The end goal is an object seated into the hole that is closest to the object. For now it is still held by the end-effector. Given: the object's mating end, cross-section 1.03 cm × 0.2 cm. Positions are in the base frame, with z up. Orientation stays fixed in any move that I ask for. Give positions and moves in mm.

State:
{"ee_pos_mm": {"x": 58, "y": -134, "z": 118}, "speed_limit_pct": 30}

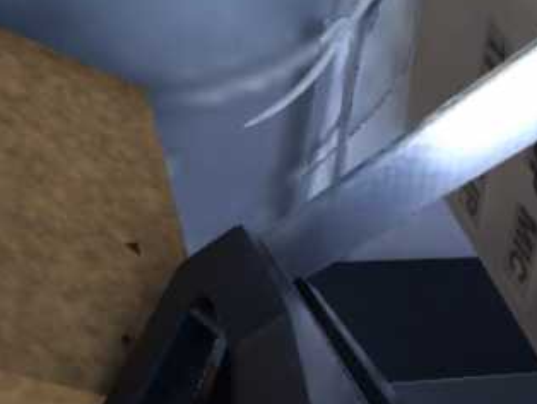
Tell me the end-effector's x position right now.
58
